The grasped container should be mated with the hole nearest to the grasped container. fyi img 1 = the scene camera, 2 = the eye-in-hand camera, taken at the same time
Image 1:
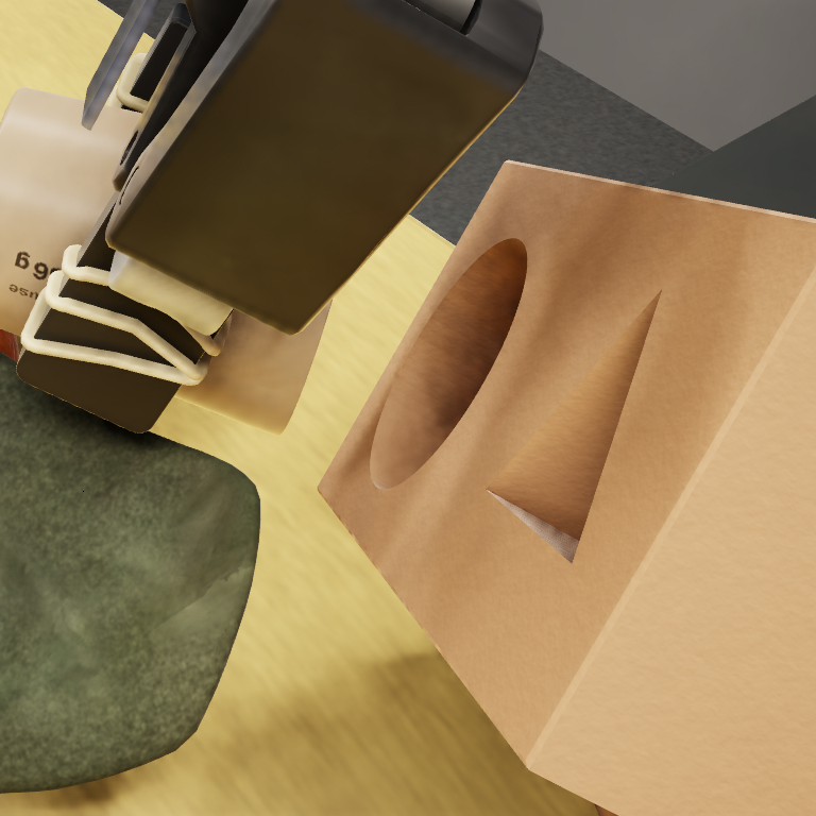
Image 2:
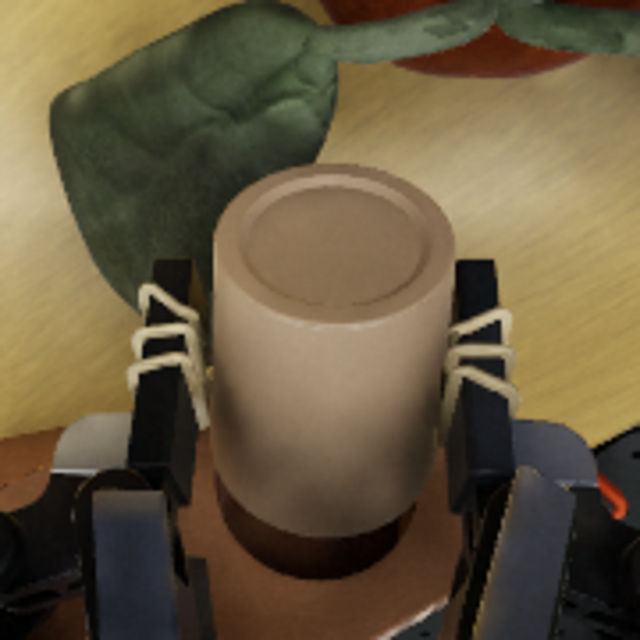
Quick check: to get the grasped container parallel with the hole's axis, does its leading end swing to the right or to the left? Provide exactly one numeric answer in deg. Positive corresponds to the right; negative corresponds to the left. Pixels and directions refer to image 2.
-3

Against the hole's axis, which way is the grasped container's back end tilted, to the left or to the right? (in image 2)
Left

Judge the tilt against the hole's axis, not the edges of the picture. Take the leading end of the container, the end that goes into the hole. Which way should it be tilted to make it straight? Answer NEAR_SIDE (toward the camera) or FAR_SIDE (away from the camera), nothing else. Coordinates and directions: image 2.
FAR_SIDE

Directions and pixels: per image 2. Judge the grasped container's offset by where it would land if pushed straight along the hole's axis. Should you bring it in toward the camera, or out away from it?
In toward the camera

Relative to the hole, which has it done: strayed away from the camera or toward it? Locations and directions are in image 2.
away
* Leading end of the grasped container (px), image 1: (319, 300)
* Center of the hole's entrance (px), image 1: (445, 362)
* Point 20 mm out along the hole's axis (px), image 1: (340, 302)
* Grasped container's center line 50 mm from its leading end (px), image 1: (10, 206)
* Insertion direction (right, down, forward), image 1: [0.84, 0.47, 0.27]
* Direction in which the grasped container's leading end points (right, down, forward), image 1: [0.95, 0.28, 0.15]
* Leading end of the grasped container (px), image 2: (323, 435)
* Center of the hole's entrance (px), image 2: (316, 476)
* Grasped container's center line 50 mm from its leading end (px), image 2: (333, 253)
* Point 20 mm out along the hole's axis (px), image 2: (320, 448)
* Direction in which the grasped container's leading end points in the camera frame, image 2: [0.03, 0.64, 0.76]
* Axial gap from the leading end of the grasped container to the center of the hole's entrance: 22.8 mm
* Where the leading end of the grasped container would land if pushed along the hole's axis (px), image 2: (318, 468)
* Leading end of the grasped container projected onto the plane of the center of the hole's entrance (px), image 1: (439, 368)

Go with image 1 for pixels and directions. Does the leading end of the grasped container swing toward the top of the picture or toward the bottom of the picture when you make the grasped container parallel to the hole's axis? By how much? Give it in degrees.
Down, 13°

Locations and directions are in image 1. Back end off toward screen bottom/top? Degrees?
Toward screen bottom, 13°
